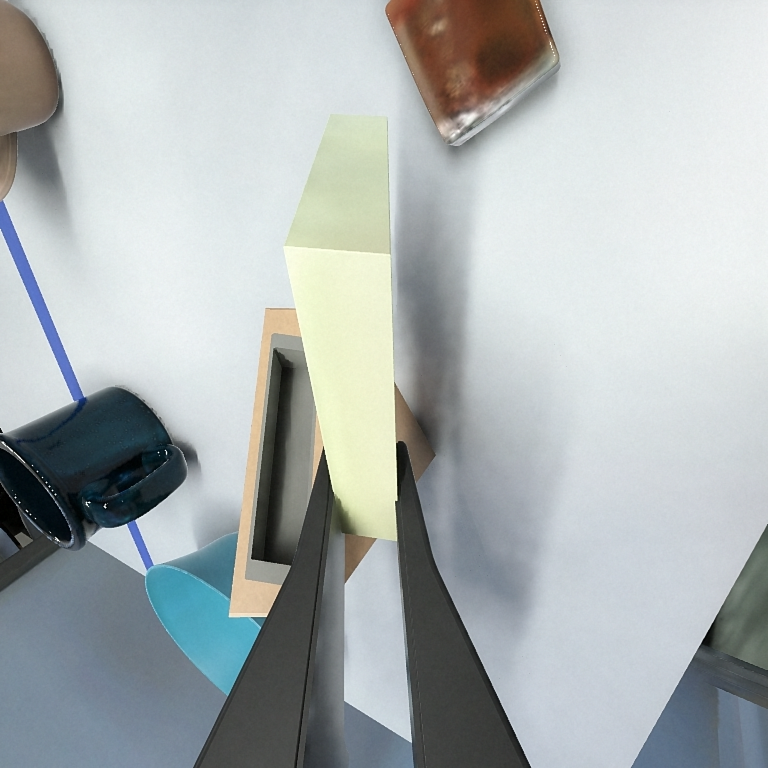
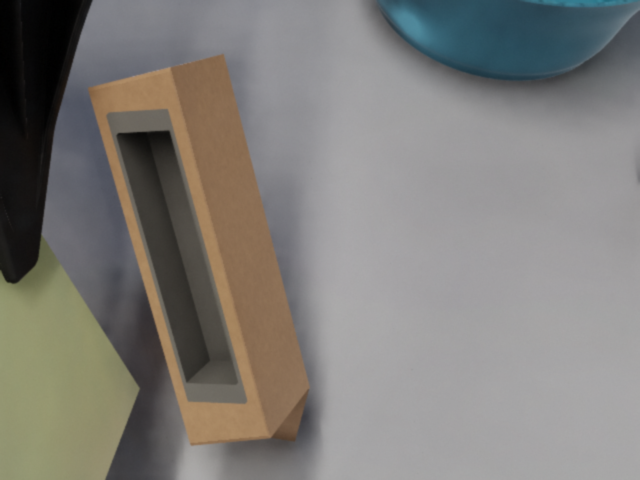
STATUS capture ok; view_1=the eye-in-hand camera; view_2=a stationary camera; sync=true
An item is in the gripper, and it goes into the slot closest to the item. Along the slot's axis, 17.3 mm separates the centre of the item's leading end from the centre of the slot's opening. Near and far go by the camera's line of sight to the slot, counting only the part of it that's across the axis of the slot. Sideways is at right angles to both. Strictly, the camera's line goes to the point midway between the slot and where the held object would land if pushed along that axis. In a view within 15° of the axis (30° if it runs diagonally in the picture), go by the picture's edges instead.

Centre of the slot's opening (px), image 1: x=286, y=446
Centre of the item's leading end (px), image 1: x=372, y=429
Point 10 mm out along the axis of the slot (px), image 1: x=281, y=438
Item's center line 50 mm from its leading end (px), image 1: x=369, y=286
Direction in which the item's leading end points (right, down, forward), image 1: [0.00, 0.74, 0.68]
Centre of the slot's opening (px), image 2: x=178, y=261
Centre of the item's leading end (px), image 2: x=58, y=298
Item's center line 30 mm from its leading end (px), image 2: x=15, y=380
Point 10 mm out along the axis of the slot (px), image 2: x=162, y=271
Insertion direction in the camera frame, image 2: [0.30, -0.27, 0.92]
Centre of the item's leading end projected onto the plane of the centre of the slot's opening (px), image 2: x=90, y=279
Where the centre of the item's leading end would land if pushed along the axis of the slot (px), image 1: x=372, y=444
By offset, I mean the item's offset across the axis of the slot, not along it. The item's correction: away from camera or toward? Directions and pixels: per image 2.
Toward the camera.
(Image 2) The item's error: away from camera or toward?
Away from the camera.
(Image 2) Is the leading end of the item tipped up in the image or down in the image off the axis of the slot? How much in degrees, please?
Up, 23°
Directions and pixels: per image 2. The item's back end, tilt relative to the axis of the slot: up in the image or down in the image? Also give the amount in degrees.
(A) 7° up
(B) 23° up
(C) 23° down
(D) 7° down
C
